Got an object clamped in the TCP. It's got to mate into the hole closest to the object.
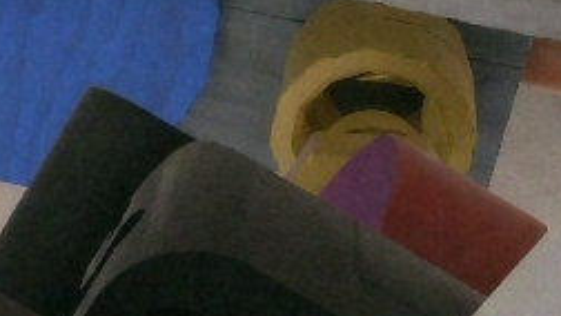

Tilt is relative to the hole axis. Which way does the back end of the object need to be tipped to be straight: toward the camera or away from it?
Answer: The back end needs to be tipped away from the camera.
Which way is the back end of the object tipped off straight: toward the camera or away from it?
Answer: The back end is tipped toward the camera.
